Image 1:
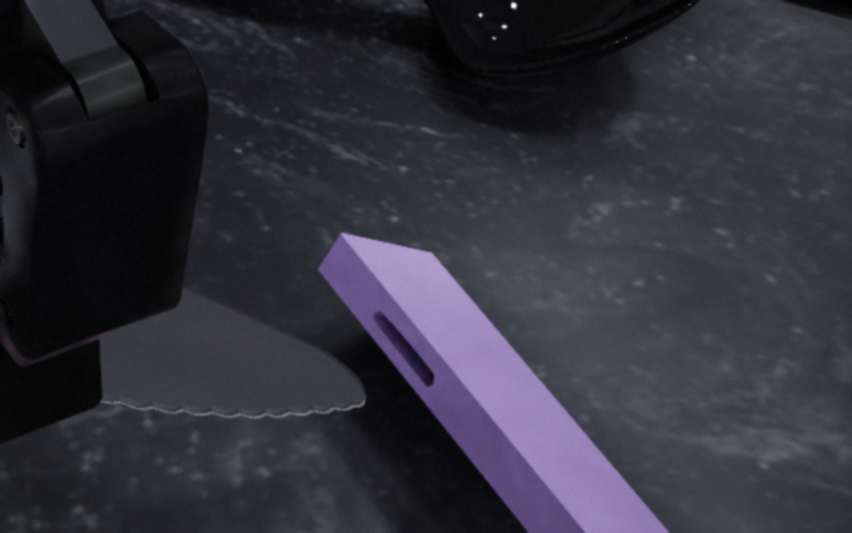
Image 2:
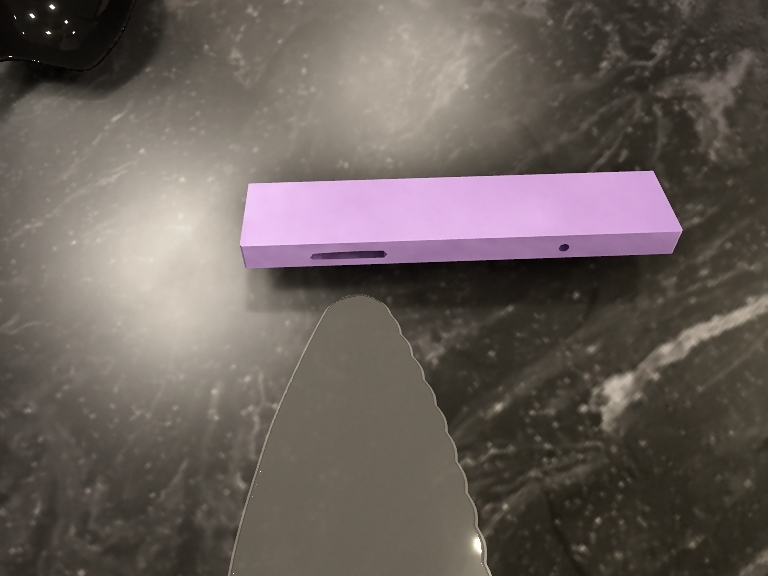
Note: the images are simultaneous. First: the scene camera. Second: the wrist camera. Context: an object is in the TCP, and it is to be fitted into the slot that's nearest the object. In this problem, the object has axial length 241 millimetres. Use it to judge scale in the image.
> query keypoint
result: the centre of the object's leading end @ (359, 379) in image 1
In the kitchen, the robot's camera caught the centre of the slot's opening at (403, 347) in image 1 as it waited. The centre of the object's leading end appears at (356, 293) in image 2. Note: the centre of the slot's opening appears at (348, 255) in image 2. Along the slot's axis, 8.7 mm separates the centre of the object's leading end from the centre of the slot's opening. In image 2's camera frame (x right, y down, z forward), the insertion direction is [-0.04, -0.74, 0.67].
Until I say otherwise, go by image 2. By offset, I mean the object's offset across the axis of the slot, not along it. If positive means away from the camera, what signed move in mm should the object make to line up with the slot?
-8.5 mm
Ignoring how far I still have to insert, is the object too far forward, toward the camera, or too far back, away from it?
It's too far back.
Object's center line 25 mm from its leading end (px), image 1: (273, 365)
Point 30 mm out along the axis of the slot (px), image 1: (304, 329)
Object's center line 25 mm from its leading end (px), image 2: (357, 358)
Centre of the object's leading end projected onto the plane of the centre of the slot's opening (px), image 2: (356, 273)
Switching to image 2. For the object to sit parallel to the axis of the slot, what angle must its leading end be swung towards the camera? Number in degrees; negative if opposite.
0
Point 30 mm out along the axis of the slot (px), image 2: (349, 330)
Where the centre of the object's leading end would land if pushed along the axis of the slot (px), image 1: (387, 384)
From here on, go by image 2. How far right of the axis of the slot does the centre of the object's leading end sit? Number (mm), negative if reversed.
2.3
